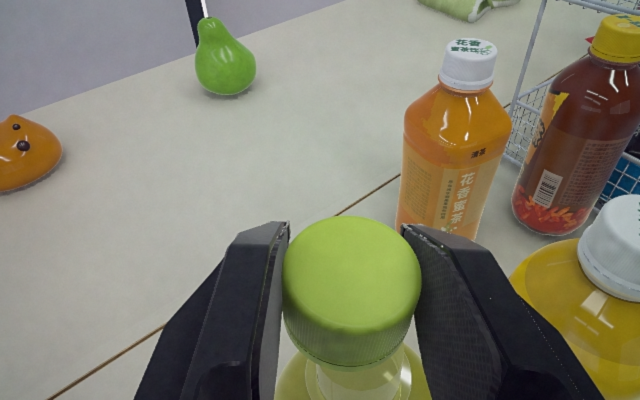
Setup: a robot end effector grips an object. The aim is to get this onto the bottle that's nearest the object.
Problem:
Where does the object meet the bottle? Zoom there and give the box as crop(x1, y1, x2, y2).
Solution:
crop(220, 180, 440, 400)
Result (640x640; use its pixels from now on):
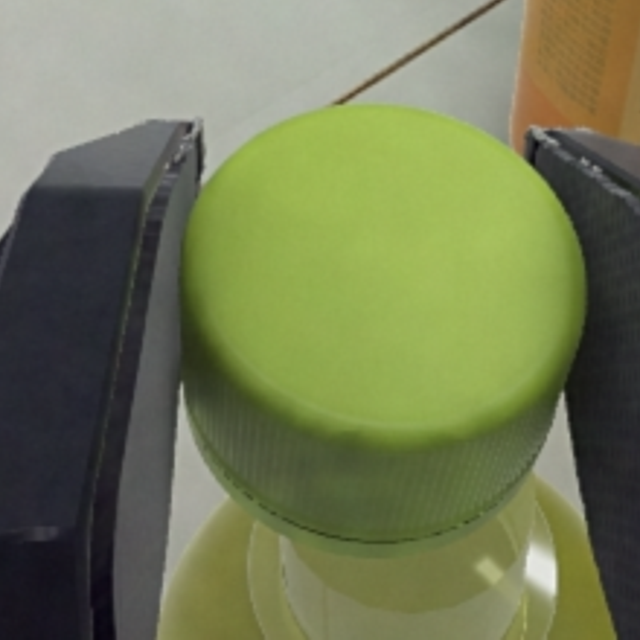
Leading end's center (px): (365, 378)
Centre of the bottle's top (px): (404, 480)
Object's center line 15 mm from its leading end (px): (380, 273)
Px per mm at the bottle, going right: 10.8
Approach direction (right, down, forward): [0.05, 0.72, 0.69]
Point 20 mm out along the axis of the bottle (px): (407, 362)
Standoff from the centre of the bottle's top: 20.2 mm
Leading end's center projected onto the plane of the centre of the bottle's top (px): (367, 496)
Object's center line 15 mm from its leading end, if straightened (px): (362, 265)
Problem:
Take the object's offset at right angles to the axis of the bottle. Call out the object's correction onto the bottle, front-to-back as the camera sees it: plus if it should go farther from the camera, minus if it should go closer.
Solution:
+1.7 mm
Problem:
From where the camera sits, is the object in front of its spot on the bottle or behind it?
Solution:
in front
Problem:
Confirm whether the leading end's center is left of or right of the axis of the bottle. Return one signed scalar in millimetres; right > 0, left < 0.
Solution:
-3.4
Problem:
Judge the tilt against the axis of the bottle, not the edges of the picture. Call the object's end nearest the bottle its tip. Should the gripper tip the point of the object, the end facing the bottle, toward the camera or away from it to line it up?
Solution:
Toward the camera
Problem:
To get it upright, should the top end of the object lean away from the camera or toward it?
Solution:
away
